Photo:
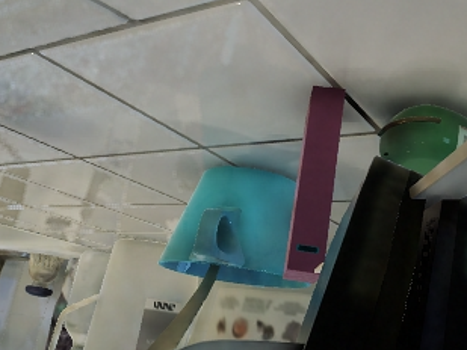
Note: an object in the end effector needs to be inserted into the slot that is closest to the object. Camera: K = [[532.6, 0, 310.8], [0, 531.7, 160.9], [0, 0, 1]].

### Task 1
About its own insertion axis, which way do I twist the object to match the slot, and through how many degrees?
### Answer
Clockwise, through 11.9 degrees.

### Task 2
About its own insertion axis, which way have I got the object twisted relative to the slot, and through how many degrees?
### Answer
Counterclockwise, through 11.9 degrees.

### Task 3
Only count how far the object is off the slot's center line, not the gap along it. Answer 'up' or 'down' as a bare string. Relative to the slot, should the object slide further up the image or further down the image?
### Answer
up

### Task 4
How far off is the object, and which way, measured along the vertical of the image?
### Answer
9 mm toward the bottom

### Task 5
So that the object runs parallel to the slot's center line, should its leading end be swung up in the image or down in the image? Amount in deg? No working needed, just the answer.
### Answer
down, 3.3°

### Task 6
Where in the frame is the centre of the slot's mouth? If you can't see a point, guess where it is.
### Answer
[307, 248]

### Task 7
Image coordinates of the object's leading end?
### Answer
[323, 270]

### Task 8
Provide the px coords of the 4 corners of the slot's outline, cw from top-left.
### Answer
[298, 244], [317, 247], [316, 252], [298, 250]

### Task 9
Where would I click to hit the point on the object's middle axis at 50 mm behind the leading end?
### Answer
[340, 258]

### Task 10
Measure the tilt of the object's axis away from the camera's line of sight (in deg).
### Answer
6.3°

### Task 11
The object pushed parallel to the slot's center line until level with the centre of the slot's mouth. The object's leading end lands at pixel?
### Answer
[320, 273]

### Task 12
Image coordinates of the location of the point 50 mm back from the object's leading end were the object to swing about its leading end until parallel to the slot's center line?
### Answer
[345, 248]
